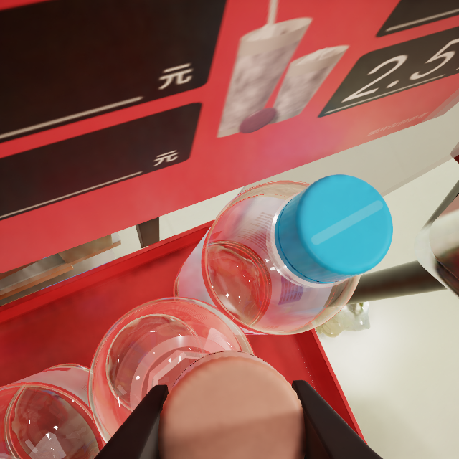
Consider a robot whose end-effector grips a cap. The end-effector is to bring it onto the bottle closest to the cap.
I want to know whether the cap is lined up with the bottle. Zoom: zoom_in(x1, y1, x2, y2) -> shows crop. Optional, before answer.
zoom_in(60, 179, 340, 459)
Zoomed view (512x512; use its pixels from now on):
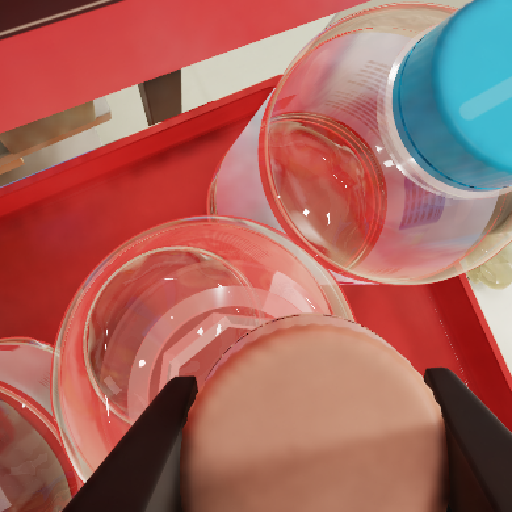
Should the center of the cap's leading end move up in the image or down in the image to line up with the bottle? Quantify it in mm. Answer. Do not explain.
2.6 mm up
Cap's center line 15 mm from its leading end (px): (314, 458)
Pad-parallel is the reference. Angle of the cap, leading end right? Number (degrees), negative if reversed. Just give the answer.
-1
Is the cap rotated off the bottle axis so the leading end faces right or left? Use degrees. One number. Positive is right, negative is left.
10
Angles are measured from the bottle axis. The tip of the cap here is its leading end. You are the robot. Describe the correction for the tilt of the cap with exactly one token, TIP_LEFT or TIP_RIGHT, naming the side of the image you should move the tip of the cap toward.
TIP_LEFT
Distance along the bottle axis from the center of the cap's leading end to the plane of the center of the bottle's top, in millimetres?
Can't tell exactly from nearly end-on: roughly 0 to 13 mm. A side view would settle it.
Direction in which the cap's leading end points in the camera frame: [-0.03, 0.20, 0.98]
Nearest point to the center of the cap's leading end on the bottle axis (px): (256, 413)
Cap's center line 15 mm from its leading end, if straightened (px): (338, 455)
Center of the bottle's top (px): (250, 407)
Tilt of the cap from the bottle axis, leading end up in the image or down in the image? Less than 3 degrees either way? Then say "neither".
neither
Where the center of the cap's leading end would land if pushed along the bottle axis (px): (301, 426)
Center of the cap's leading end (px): (310, 433)
